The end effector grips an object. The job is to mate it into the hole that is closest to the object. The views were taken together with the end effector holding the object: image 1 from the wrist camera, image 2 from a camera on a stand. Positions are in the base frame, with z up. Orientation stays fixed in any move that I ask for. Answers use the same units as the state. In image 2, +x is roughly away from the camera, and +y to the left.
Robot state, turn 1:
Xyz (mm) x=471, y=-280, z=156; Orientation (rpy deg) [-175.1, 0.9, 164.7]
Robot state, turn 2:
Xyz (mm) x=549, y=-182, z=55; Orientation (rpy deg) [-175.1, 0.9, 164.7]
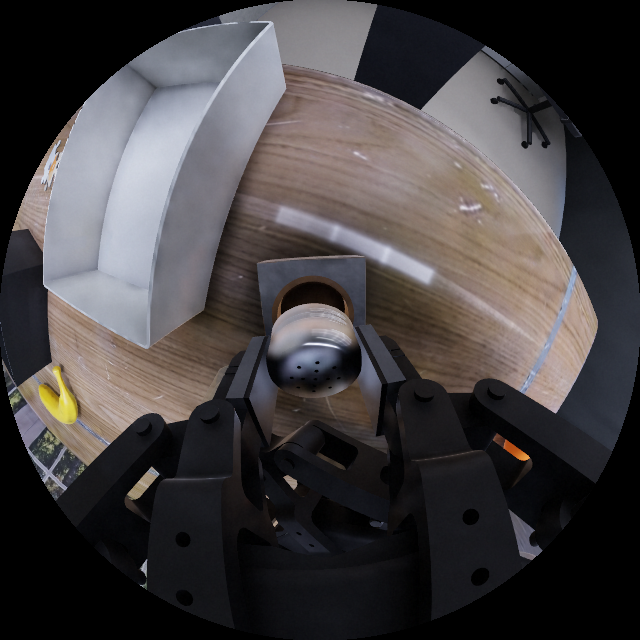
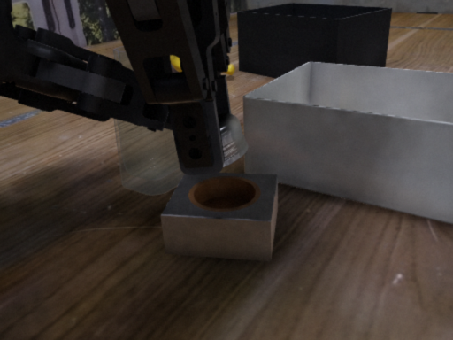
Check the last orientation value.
[-175.1, 0.9, 164.7]

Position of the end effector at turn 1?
x=471, y=-280, z=156

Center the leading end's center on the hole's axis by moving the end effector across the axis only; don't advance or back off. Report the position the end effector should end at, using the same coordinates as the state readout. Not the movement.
x=548, y=-183, z=55

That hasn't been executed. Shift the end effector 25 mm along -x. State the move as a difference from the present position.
x=-25, y=0, z=0
